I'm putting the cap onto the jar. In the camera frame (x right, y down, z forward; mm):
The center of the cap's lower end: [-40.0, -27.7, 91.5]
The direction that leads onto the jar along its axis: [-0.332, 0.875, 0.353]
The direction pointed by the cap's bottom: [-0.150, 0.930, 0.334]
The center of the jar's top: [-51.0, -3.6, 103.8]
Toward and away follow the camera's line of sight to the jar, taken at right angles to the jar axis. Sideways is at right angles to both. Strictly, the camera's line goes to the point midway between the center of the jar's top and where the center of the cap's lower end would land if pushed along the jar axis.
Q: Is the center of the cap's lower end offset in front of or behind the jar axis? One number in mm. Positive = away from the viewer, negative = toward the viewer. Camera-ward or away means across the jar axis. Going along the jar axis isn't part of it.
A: -2.8

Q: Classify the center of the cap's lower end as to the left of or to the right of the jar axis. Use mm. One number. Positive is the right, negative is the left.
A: 0.6

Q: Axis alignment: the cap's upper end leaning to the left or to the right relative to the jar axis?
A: left

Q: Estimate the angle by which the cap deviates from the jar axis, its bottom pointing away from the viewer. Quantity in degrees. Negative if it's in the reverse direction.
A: -6
